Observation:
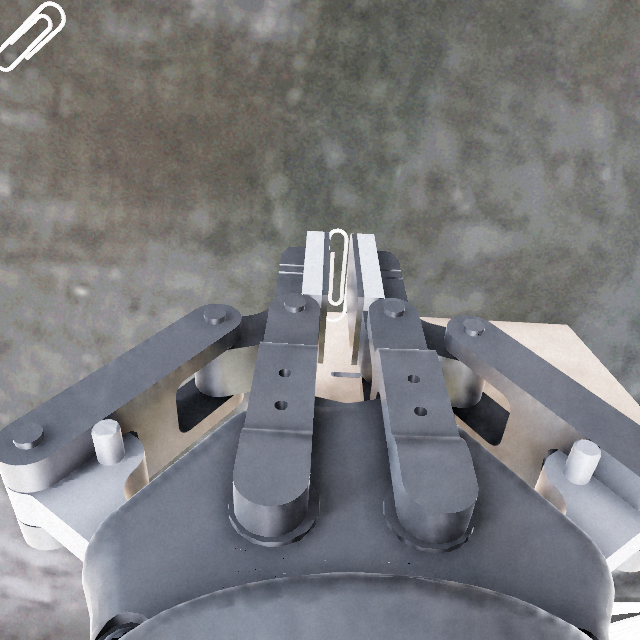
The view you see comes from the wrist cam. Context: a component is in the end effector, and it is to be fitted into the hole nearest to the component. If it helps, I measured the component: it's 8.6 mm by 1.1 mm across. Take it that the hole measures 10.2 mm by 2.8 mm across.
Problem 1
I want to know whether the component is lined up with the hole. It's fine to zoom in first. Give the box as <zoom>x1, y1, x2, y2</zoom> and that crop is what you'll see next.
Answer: <zoom>220, 190, 450, 420</zoom>
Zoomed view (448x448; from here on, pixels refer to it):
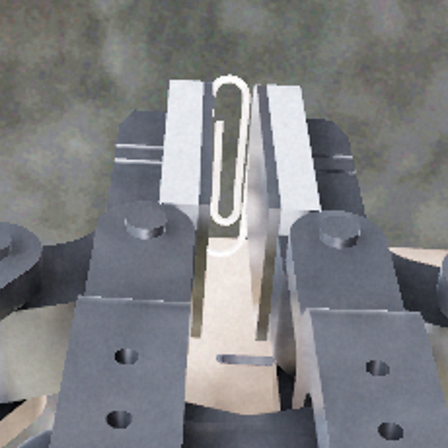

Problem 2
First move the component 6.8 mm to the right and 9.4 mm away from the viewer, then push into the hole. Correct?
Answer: Not yet. That move goes the wrong way. Swing the component's tail end 11.6° toward the viewer, pivoting on its leading end. Shift the component 6.8 mm to the right and 9.4 mm toward the viewer. Then guide it straight in.
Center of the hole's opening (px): (252, 360)
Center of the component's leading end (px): (218, 256)
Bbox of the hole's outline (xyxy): [220, 354, 285, 366]
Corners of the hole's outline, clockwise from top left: (220, 354), (284, 357), (285, 366), (220, 363)
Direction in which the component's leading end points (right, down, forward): [-0.08, 0.97, 0.22]

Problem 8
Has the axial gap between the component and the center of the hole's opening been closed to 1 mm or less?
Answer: No
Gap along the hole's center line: 13.2 mm
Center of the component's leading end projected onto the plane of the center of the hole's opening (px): (213, 329)
